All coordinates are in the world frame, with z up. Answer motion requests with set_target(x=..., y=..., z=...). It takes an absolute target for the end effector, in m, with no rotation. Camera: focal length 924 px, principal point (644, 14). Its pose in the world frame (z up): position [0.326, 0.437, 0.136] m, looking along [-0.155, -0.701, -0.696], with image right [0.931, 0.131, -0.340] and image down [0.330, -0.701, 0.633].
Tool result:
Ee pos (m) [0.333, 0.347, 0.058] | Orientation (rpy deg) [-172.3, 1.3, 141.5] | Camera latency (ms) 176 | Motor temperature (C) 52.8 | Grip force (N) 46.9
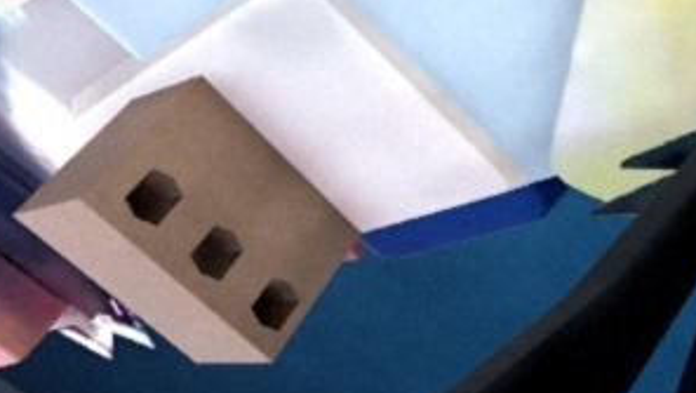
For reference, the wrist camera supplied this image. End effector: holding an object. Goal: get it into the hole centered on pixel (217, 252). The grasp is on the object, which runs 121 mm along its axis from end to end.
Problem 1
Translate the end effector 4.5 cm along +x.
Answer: set_target(x=0.378, y=0.347, z=0.058)
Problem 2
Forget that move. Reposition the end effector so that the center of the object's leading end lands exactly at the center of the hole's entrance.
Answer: set_target(x=0.229, y=0.236, z=0.047)
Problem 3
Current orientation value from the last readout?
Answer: [-172.3, 1.3, 141.5]
